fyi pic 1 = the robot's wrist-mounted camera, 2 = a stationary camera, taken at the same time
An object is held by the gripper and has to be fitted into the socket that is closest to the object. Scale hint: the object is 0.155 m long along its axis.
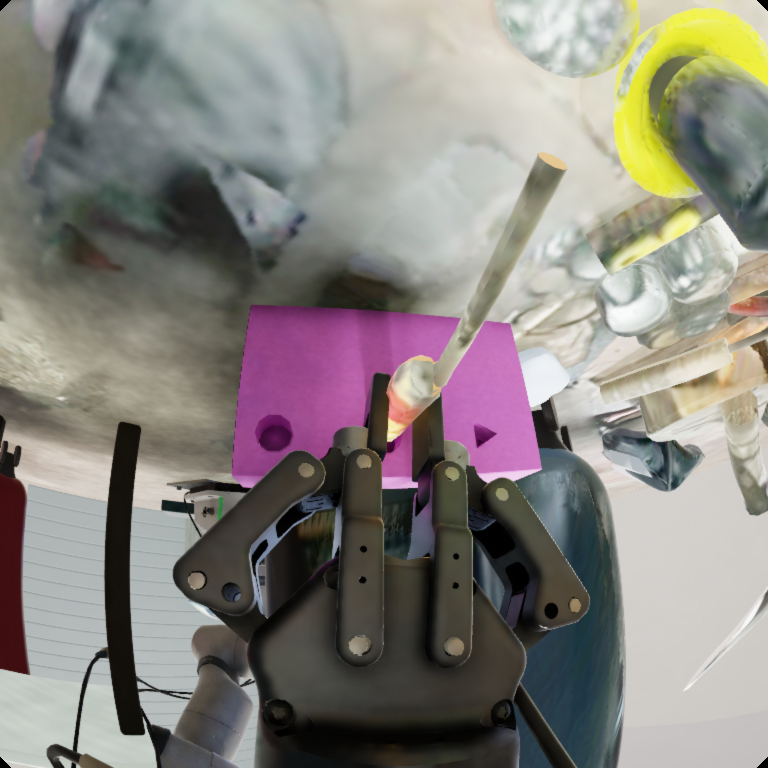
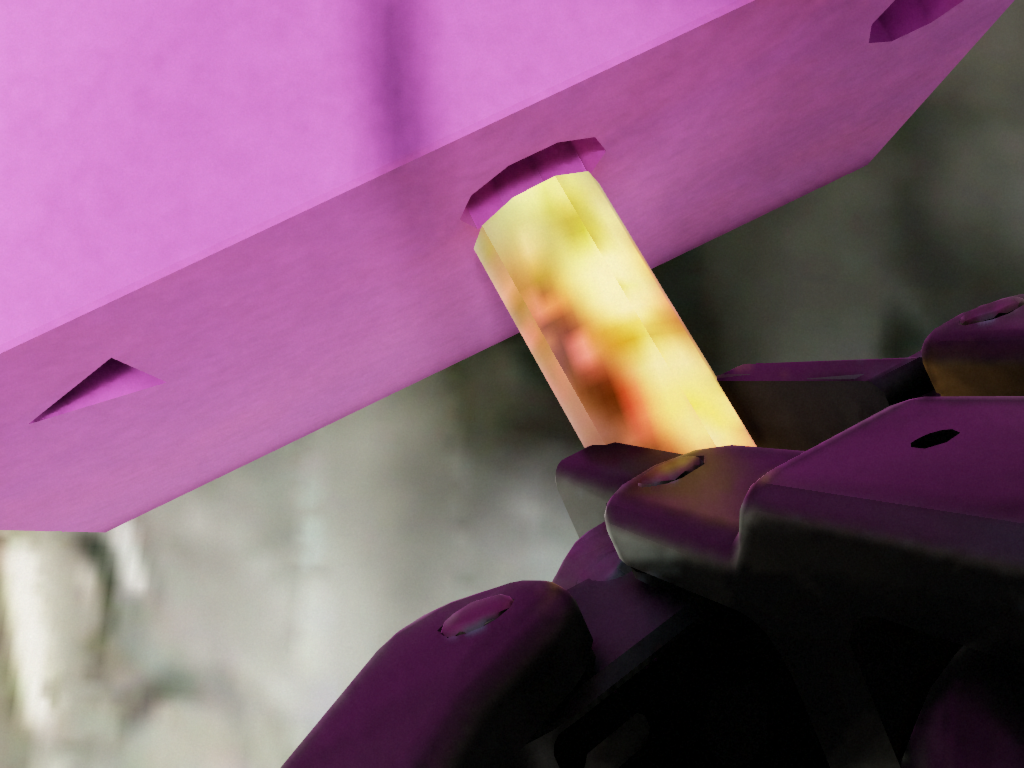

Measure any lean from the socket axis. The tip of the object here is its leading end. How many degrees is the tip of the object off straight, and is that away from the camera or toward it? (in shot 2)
3°, away from the camera
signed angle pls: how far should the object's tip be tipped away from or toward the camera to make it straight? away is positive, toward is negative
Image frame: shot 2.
-3°
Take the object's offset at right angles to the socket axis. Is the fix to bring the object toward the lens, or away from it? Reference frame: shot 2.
Toward the lens, 4 mm.
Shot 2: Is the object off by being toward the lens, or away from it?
Away from the lens, 4 mm.
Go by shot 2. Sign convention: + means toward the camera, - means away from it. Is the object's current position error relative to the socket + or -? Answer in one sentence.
The error is -.
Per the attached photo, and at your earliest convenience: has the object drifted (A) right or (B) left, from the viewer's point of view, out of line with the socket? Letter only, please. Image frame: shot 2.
B
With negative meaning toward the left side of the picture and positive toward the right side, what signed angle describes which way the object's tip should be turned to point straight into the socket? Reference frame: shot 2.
+3°
